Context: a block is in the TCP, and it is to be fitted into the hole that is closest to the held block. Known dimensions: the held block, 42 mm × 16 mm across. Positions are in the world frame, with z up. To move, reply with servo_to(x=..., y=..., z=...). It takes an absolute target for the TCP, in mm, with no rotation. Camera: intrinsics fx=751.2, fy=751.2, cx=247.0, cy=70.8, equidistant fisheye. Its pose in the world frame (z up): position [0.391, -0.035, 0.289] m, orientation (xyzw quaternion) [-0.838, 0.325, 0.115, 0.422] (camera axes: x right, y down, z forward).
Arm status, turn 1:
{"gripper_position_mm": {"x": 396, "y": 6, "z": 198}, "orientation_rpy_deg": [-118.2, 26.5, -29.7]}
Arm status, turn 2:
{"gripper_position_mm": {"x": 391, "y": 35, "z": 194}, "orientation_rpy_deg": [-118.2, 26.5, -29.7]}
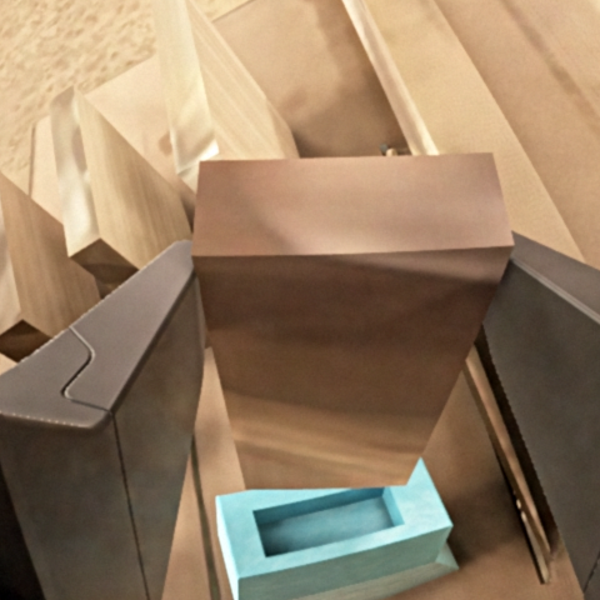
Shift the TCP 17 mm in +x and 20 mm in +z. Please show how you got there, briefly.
Now at {"x": 391, "y": 35, "z": 194}
Move by {"x": 17, "y": 0, "z": 20}
x: 391 + 17 = 408
y: 35 + 0 = 35
z: 194 + 20 = 214
Answer: servo_to(x=408, y=35, z=214)
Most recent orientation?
[-118.2, 26.5, -29.7]
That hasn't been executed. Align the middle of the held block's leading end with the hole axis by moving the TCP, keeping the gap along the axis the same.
servo_to(x=393, y=33, z=193)
